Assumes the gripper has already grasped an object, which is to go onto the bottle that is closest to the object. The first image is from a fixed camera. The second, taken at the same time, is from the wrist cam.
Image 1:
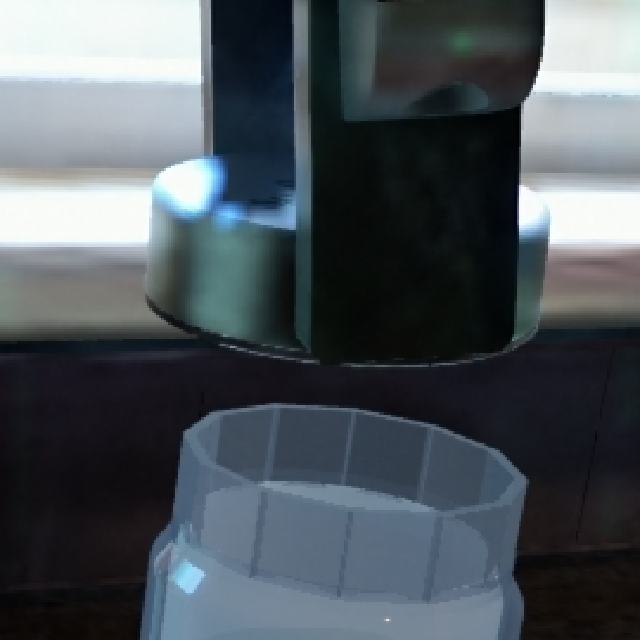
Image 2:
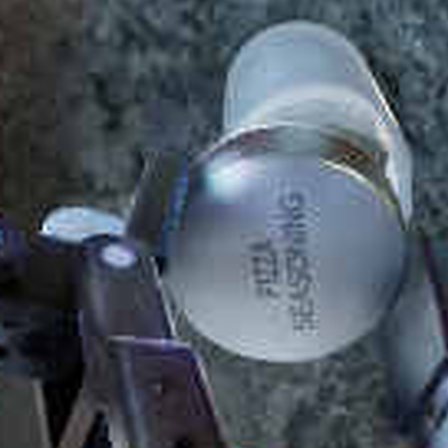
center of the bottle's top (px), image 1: (353, 456)
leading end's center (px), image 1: (338, 308)
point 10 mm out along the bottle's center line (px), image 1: (366, 372)
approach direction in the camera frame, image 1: [-0.08, 0.94, 0.32]
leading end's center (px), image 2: (285, 229)
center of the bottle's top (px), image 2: (322, 204)
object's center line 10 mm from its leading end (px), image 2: (287, 254)
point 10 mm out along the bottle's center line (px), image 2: (326, 223)
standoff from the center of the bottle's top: 15 mm
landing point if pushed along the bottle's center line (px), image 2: (282, 200)
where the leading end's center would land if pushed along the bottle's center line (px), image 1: (319, 432)
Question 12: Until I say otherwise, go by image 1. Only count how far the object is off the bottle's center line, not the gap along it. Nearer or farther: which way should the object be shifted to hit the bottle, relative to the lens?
Nearer
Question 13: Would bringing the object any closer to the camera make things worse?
No
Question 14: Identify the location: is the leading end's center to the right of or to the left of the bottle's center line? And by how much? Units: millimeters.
4 mm left
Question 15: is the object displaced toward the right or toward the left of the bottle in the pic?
toward the left
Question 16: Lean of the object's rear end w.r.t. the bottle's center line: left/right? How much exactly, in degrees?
3° left
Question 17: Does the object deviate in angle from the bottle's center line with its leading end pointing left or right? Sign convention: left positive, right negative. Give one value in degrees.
-3
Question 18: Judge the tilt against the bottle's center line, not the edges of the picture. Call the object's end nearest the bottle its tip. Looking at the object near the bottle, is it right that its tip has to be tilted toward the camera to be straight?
Yes
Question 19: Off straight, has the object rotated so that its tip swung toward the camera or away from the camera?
Away from the camera
